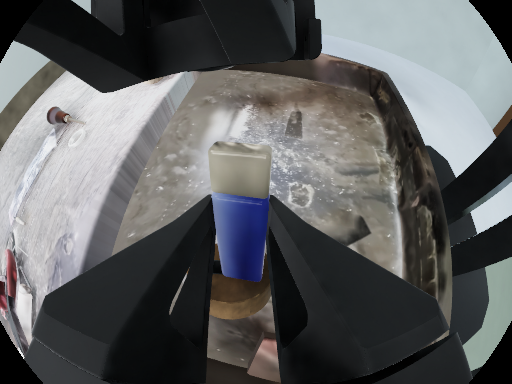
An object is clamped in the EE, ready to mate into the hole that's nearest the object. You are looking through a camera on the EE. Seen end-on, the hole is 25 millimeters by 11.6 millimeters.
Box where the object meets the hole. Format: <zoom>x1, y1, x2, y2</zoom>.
<zoom>150, 100, 370, 320</zoom>
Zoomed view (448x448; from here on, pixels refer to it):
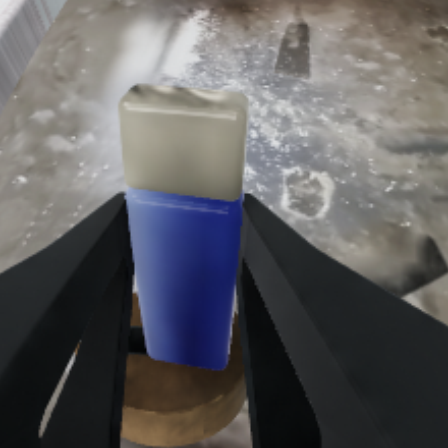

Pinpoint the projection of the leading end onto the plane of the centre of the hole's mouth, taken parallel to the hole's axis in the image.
[188, 356]

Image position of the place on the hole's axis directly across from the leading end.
[163, 338]

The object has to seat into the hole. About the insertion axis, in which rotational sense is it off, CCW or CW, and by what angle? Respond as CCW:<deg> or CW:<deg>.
CW:11

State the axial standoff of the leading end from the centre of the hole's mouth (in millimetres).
1.1 mm

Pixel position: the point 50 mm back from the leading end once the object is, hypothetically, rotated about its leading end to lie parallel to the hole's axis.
[187, 204]

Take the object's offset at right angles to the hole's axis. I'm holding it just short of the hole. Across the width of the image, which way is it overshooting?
To the right.

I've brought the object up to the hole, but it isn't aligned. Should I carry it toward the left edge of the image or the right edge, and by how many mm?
The left edge, 7.5 mm

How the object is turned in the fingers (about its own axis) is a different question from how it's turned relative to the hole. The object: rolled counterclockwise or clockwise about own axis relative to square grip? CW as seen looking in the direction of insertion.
clockwise

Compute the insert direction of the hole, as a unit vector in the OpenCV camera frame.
[-0.03, 0.92, 0.39]

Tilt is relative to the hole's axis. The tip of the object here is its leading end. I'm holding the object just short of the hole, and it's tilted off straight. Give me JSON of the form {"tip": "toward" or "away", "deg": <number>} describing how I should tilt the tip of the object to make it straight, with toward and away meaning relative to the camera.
{"tip": "toward", "deg": 10}

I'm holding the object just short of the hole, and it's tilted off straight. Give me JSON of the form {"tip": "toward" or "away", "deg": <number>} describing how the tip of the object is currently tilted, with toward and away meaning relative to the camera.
{"tip": "away", "deg": 10}

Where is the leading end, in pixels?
[188, 353]

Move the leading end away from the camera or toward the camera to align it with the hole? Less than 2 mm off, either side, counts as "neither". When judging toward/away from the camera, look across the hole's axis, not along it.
away

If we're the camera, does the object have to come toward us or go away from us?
away from us

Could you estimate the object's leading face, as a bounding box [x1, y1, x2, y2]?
[149, 335, 227, 372]

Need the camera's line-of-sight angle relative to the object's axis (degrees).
33°

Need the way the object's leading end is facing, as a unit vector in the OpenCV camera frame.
[-0.05, 0.83, 0.55]

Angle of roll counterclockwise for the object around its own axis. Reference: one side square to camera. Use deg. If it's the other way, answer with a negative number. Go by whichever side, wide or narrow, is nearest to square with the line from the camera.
-12

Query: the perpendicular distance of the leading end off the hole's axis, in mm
10.3 mm
